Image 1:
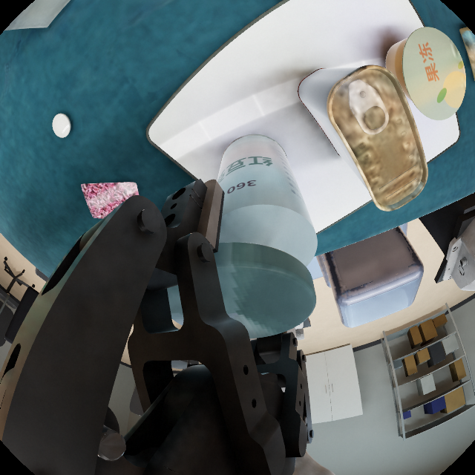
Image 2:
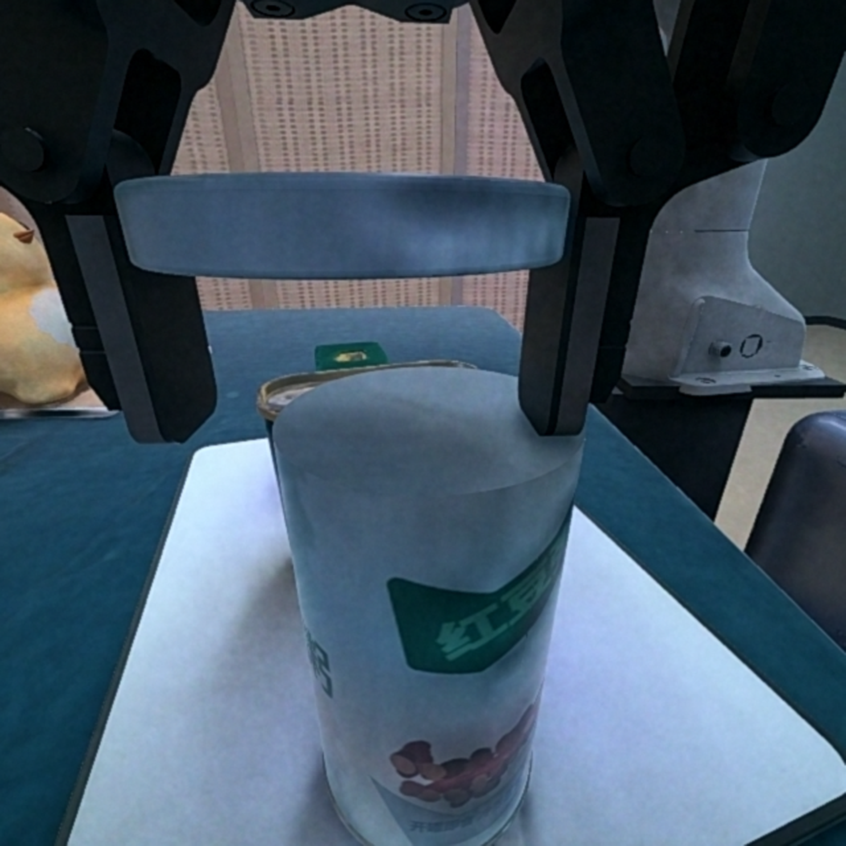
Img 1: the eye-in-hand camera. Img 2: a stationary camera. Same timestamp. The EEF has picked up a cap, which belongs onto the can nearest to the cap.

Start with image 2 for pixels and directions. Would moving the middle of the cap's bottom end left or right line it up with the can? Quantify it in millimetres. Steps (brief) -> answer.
Leading end at [359, 256], can at [428, 411]
Gap along the axis ≈ 32.2 mm
Pushed straight on, it lands at [370, 427]
Its miss has a component of 58.3 px left
Scale that way ≈ 4.8 px/mm
Offset = 58.3 / 4.8 = 12.1 mm
Answer: right, 12.1 mm

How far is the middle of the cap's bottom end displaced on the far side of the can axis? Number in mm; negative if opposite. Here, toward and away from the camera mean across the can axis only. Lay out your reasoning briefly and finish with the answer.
Image 2: leading end at [359, 256], can at [428, 411]
Image 1: leading end at [237, 294], can at [261, 252]
Let g be the gap along the axis, d the offset away from image 2's camera, and s the offset to the right in image 2
s ≈ -12.1 mm
In image 2 it looks 26.5 mm out along the axis: 0.92 g + 0.39 d + 0.03 s = 26.5
In image 1 it looks -11.4 mm across the axis (right is positive): 0.92 d + 0.38 s = -11.4
Solving: g = 32.3 mm, d = -7.4 mm
Answer: -7.4

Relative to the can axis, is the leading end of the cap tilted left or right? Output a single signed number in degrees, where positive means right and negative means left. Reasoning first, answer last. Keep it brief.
Leading end at [359, 256]
10 mm back along its center line: [355, 189]
If it were straight, that would be at [354, 189]
The difference has a component of 0.7 px right
At about 6.26 px/mm, that's 0.7 / 6.26 = 0.1 mm
Its back end leans asin(0.1 / 10) = 1° that way, so its leading end points left
Answer: -1

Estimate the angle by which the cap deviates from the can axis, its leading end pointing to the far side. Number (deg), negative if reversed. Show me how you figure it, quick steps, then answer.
If it were straight, the cap would be seen about 86° from end-on
It's seen about 86° from end-on
Its back end leans 86 - 86 = 0°
Answer: 0
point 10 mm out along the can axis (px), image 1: [261, 265]
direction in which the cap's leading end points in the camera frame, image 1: [0.03, -0.69, 0.72]
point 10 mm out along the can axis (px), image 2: [428, 366]
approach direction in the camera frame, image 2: [0.01, 0.91, 0.41]
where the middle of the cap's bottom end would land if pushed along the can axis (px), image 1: [239, 243]
